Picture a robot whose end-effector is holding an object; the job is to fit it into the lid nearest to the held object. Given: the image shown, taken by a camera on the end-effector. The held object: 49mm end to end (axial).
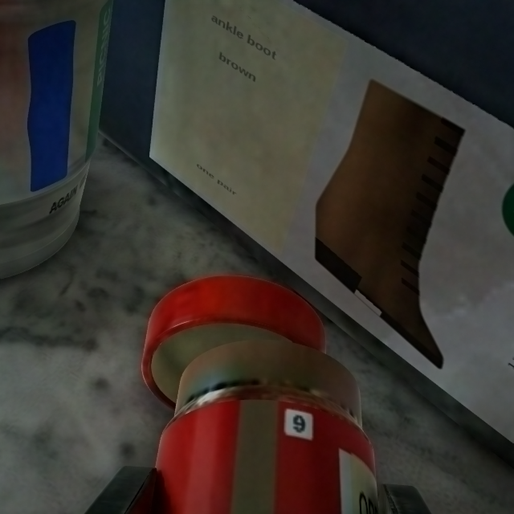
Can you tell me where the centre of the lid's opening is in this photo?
[233, 379]
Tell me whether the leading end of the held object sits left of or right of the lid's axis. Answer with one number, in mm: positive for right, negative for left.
8.5
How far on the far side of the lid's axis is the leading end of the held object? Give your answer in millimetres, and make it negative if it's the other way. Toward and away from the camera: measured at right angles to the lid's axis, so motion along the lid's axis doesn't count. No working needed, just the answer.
-3.5
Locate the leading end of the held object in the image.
[269, 396]
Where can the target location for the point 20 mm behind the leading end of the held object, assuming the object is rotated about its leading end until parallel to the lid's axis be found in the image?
[266, 480]
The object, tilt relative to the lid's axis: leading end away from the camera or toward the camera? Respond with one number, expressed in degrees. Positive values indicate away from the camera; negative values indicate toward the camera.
-0.5
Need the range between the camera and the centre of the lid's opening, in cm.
14.8 cm
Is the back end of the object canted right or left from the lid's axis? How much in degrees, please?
left, 0.8°
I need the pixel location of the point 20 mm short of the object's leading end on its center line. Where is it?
[264, 481]
